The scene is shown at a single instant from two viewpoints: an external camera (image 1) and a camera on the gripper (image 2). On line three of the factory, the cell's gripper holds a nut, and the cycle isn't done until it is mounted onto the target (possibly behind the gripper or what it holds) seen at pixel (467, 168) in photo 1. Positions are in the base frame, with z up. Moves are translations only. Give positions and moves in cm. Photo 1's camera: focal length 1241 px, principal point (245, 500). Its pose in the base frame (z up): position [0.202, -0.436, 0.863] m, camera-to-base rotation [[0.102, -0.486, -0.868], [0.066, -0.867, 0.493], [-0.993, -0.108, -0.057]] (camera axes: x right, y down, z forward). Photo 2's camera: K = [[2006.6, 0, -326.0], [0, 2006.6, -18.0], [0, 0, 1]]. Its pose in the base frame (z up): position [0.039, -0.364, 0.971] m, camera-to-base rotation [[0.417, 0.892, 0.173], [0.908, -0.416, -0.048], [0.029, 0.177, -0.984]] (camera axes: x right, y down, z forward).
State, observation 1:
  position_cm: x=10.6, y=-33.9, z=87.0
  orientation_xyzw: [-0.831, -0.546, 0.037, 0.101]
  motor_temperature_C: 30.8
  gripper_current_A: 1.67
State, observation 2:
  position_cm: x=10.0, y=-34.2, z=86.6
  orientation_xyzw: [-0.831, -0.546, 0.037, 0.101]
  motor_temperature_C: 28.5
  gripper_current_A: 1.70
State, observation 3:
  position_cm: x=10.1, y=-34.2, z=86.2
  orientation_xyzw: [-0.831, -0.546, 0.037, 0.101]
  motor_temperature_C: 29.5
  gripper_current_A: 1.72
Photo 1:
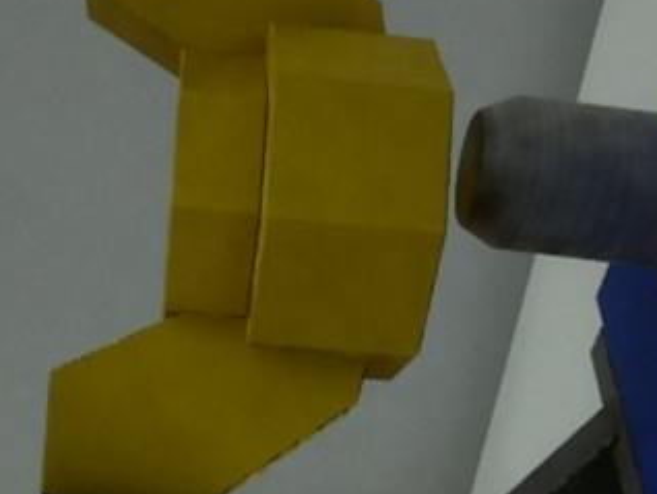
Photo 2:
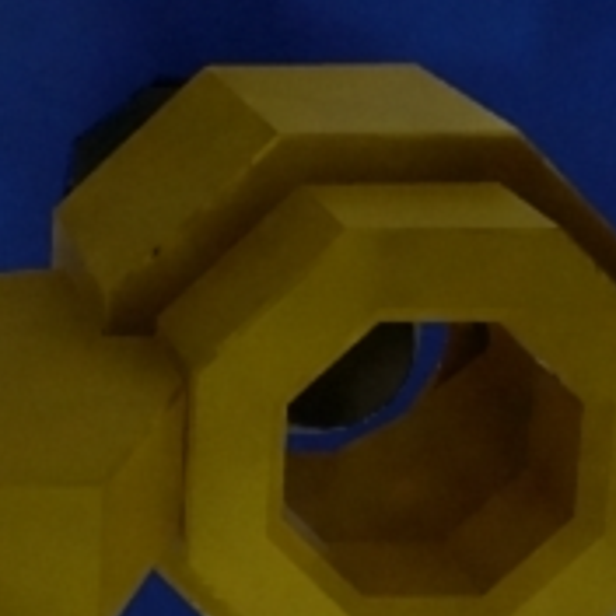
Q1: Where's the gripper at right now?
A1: x=10.1, y=-34.2, z=86.2

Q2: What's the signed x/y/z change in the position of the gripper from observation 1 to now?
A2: x=-0.5, y=-0.3, z=-0.8

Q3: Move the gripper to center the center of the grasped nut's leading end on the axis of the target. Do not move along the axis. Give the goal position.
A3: x=10.7, y=-34.0, z=86.2

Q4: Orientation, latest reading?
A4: [-0.831, -0.546, 0.037, 0.101]
